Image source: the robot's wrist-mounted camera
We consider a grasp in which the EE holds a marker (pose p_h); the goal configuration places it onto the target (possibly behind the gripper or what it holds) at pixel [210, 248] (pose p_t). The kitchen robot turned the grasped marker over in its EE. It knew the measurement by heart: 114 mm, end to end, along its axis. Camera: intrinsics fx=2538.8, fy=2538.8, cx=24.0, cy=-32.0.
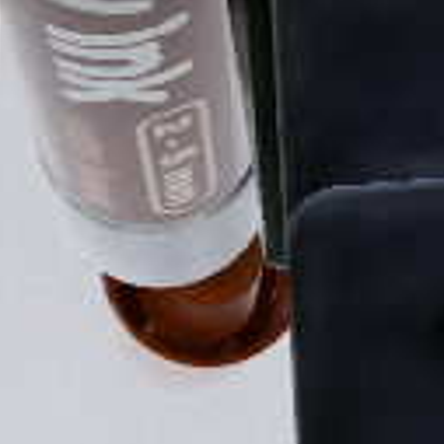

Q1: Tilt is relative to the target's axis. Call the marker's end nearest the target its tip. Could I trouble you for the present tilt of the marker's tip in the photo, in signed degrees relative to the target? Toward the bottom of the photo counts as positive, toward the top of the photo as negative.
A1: +3°
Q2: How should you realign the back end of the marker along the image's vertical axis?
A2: Tilt it down
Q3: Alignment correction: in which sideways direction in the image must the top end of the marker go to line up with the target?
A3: Right
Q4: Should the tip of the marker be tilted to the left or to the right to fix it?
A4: The tip should be tilted to the left.
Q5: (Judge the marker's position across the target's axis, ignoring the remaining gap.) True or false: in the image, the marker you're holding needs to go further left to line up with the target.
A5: False
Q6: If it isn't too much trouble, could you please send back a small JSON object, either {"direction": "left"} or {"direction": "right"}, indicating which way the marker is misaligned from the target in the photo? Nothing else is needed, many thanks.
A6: {"direction": "left"}
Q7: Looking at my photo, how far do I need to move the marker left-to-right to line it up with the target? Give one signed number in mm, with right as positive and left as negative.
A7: +4.1 mm
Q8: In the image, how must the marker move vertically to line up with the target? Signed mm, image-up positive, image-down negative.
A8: -5.0 mm
